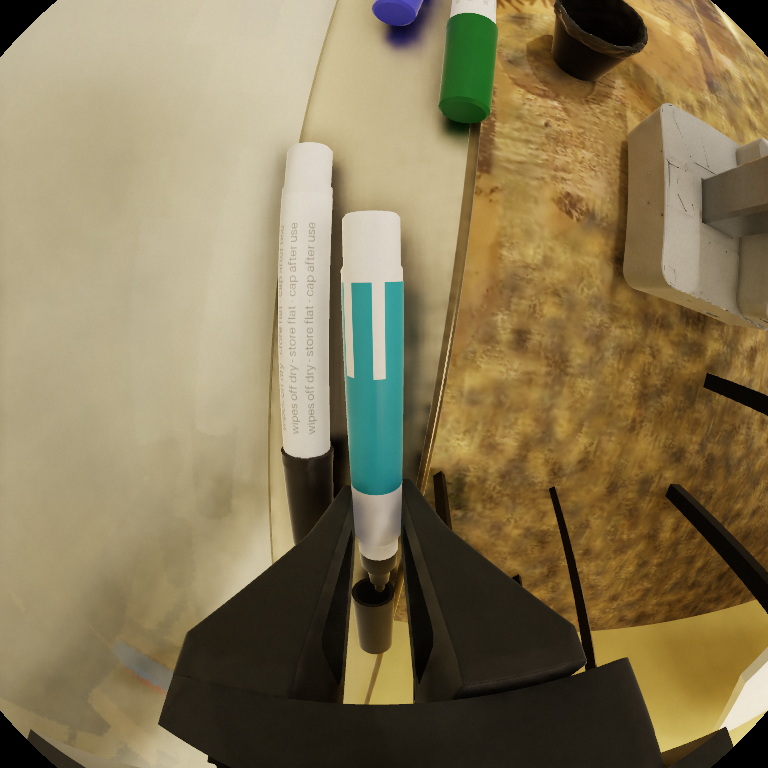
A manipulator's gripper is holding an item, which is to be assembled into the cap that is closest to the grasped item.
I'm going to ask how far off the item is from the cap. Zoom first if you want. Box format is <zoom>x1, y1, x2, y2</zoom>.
<zoom>310, 510, 430, 630</zoom>
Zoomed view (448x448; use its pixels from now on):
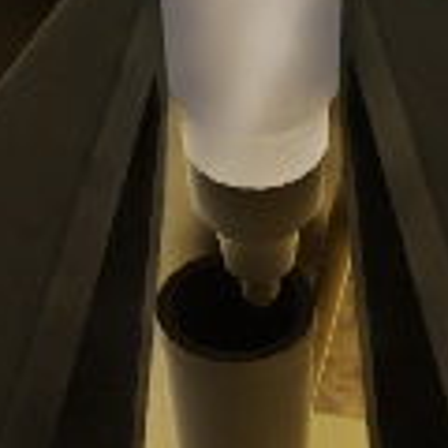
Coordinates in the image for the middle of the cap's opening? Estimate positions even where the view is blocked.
[235, 304]
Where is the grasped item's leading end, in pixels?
[260, 301]
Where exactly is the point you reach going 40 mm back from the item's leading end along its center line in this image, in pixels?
[252, 36]
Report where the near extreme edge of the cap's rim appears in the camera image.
[236, 351]
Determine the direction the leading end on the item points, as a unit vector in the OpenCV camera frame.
[0.01, 0.94, 0.33]
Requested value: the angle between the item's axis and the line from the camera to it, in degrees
37°
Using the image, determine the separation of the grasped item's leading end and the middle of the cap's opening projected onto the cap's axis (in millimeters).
2.8 mm
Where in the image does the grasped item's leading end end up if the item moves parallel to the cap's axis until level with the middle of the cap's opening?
[261, 317]
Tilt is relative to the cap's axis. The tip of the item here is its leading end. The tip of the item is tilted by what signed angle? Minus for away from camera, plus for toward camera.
-6°
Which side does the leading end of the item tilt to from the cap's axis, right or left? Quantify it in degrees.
0°
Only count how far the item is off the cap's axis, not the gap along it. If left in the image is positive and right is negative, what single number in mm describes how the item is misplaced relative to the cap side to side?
-2.7 mm
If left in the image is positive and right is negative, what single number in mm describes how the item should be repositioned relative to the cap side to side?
+2.7 mm
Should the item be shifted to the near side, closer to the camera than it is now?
No
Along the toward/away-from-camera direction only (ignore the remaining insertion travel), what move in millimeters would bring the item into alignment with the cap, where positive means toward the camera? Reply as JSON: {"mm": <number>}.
{"mm": -2.1}
